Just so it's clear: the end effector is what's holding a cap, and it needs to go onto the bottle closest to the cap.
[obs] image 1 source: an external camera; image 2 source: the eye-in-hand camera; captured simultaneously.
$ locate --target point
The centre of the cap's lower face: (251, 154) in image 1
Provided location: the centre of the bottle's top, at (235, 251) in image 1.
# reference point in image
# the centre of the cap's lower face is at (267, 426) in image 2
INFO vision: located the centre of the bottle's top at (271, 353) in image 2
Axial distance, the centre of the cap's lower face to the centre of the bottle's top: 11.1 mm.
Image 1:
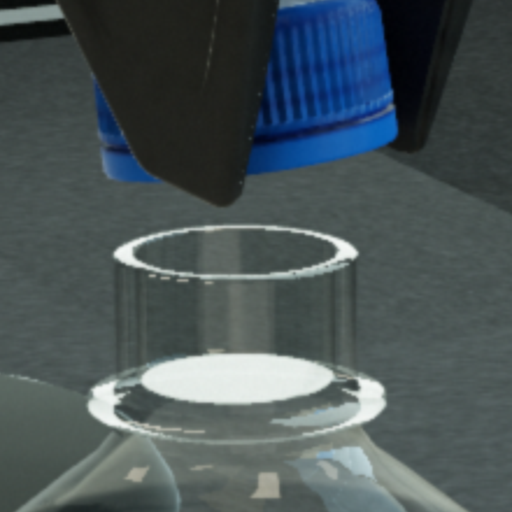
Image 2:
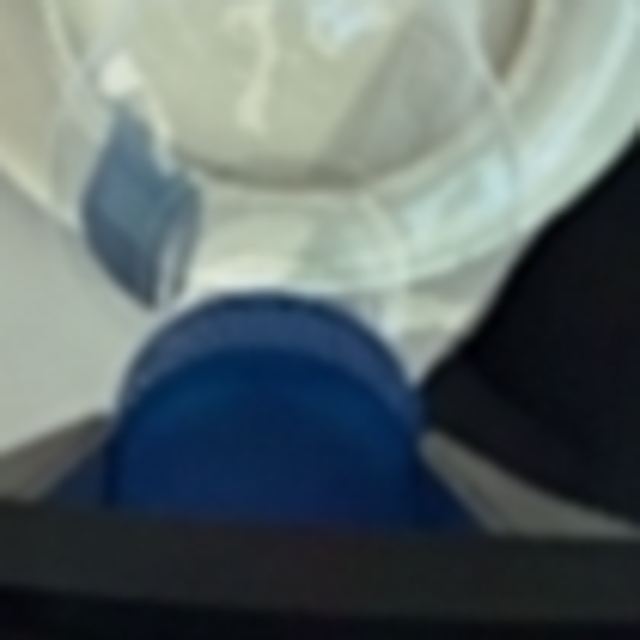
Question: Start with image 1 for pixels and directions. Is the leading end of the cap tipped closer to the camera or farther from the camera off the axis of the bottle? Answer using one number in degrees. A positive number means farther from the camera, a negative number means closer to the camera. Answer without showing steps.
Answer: -4

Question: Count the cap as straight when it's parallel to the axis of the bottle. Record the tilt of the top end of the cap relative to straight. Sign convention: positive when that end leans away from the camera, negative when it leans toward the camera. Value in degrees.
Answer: 4°

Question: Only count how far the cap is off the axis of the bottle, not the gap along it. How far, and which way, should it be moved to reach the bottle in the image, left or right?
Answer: 1.8 mm left

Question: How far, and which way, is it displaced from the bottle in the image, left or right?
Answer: 1.8 mm right

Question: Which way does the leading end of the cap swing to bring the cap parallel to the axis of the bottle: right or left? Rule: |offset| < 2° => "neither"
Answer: left

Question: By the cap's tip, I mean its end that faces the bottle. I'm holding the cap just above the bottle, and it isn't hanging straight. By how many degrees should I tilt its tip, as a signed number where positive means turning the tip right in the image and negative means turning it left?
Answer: -7°
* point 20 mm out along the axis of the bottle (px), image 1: (233, 70)
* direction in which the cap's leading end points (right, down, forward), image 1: [0.13, 0.97, 0.19]
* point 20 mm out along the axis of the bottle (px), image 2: (263, 458)
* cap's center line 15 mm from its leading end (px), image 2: (260, 494)
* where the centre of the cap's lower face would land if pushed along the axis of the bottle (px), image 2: (271, 369)
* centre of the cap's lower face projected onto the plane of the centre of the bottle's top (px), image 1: (252, 253)

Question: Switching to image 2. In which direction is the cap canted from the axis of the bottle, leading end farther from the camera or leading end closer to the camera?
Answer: farther

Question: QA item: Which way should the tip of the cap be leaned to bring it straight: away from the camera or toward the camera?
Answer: The tip should be leaned 8° toward the camera.
